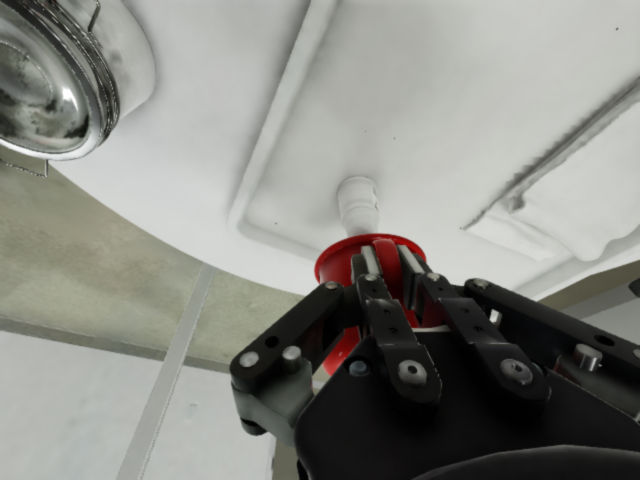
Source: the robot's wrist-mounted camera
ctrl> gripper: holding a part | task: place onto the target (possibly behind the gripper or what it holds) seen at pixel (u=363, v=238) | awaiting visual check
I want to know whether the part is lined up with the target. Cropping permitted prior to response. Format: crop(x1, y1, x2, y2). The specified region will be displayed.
crop(260, 160, 440, 340)
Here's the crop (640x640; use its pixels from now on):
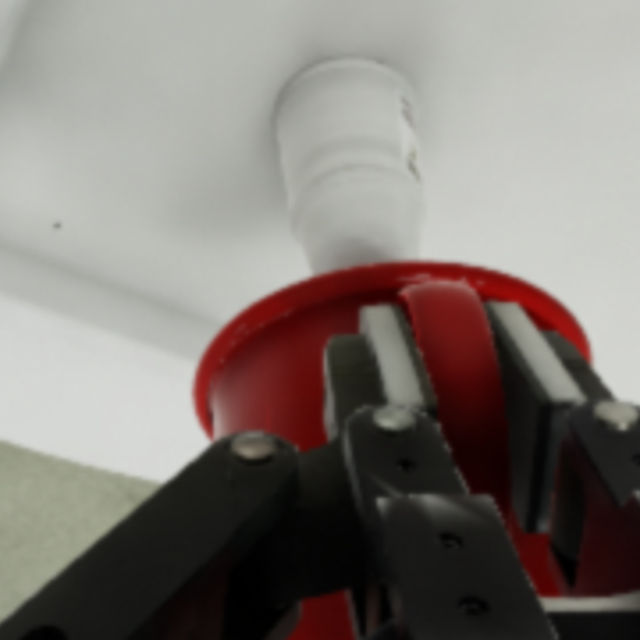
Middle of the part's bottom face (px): (386, 383)
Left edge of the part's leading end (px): (198, 405)
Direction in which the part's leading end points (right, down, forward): [0.00, -0.76, 0.65]
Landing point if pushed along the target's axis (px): (372, 278)
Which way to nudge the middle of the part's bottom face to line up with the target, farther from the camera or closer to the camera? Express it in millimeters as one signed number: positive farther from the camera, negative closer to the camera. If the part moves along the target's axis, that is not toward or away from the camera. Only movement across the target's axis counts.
+0.2
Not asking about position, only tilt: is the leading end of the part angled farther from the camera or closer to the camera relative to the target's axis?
Closer
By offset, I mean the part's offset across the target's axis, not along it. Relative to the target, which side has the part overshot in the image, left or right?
Right
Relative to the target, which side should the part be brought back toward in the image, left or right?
Left
